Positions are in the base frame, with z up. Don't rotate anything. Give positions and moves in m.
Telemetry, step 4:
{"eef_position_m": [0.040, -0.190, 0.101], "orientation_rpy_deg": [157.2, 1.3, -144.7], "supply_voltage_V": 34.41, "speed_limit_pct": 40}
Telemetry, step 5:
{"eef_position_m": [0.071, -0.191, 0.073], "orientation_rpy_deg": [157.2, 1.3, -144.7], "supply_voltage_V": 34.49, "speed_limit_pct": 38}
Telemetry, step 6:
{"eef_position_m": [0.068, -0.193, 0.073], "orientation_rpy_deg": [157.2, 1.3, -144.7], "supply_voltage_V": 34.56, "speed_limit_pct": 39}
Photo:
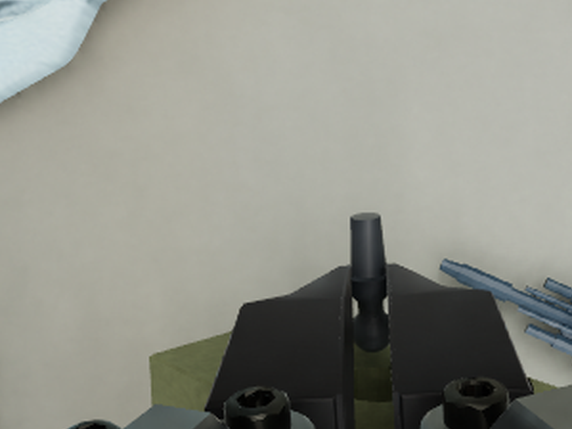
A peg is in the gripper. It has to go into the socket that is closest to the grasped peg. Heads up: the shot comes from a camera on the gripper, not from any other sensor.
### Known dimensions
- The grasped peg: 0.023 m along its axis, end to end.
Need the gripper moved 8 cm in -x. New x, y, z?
[-0.012, -0.193, 0.073]

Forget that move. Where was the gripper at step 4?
[0.040, -0.190, 0.101]
